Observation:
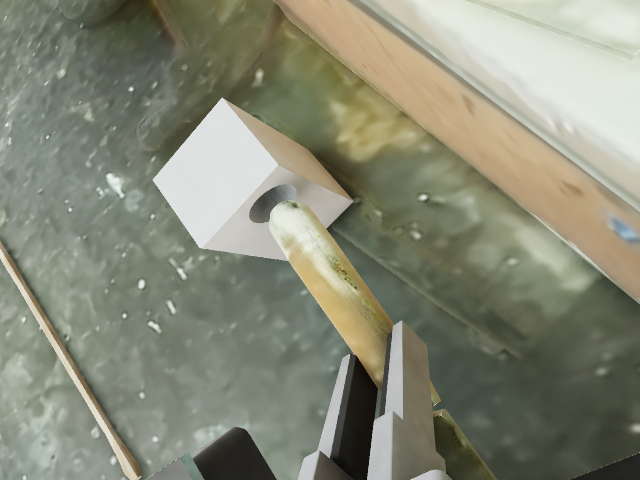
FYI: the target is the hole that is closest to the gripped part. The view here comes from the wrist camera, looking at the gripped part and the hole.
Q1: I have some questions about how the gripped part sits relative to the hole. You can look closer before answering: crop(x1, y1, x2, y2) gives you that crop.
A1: crop(210, 150, 430, 370)
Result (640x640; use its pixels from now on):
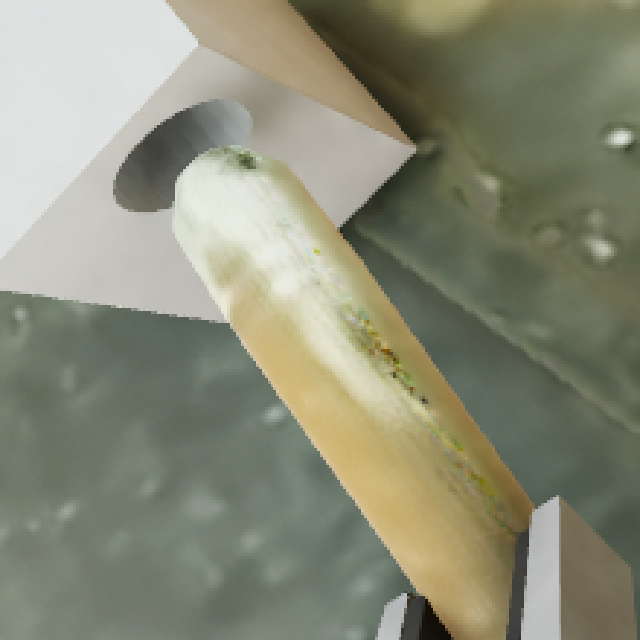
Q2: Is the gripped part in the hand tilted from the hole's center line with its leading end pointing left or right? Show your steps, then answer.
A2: Leading end at [211, 170]
50 mm back along its center line: [409, 455]
If it were straight, that would be at [430, 441]
The difference has a component of 25.1 px left
At about 7.81 px/mm, that's 25.1 / 7.81 = 3.2 mm
Its tail end leans asin(3.2 / 50) = 4° that way, so its leading end points right
Final answer: Right
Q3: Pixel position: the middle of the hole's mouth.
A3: [184, 157]
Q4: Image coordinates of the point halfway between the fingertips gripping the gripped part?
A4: [504, 592]
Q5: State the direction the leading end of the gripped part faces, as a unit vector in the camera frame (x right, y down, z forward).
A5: [-0.54, -0.75, 0.38]
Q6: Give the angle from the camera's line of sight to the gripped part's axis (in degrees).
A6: 62 degrees
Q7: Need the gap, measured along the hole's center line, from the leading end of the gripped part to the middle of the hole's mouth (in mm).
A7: 5.3 mm
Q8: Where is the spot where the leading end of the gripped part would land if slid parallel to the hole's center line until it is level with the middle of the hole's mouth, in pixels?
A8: [190, 144]
